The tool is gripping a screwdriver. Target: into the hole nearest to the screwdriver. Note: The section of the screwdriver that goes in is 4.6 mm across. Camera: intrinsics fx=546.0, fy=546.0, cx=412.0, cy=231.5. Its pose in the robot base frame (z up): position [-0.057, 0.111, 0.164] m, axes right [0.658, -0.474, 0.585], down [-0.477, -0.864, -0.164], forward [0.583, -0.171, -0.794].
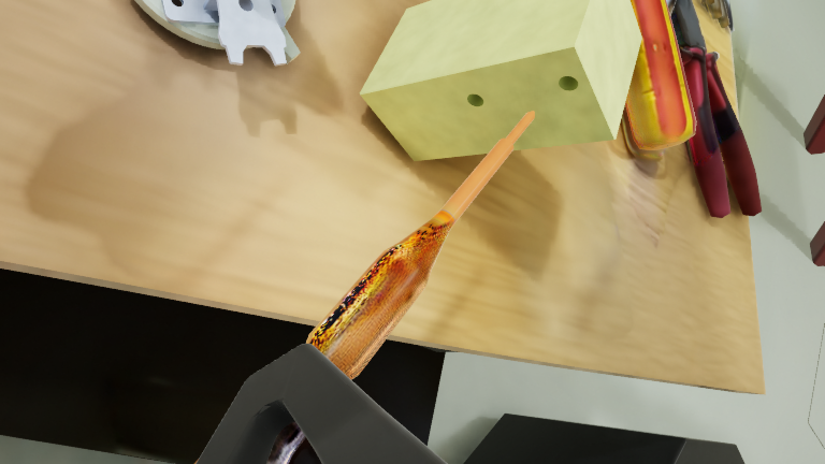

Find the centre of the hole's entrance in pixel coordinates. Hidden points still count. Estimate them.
(568, 83)
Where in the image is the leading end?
(533, 111)
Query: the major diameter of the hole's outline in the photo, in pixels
20 px
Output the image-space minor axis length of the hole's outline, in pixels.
14 px
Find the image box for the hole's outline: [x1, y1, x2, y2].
[558, 76, 578, 90]
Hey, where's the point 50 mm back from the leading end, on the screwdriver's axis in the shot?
(430, 236)
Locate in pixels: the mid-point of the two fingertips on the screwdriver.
(304, 387)
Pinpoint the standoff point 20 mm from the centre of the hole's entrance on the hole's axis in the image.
(550, 137)
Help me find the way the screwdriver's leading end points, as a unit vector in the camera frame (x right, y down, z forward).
[0.58, -0.68, 0.45]
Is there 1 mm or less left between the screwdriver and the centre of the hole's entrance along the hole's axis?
no
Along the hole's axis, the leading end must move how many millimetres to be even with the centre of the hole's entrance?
11.4 mm
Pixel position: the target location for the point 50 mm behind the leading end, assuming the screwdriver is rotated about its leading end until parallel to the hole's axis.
(477, 268)
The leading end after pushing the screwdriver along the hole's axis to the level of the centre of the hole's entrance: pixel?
(544, 82)
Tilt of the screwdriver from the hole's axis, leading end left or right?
right
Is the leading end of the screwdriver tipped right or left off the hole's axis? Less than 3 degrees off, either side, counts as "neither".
right
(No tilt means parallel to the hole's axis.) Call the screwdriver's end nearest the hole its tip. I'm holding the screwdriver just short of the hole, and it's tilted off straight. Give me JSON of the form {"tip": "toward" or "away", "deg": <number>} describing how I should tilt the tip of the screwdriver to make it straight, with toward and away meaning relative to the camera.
{"tip": "toward", "deg": 5}
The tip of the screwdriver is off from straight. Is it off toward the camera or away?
away
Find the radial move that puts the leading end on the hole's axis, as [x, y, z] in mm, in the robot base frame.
[1.8, -3.3, 5.5]
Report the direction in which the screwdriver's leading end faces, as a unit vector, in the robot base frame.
[0.97, 0.23, 0.09]
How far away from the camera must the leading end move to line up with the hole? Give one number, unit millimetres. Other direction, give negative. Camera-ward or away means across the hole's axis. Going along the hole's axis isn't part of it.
-2.0
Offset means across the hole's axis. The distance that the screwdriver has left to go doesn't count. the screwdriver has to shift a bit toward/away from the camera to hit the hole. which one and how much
toward, 2.0 mm
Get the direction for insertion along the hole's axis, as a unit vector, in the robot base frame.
[0.88, 0.47, 0.00]
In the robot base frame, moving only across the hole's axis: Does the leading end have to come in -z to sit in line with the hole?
no
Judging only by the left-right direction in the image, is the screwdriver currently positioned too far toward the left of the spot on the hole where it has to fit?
Yes
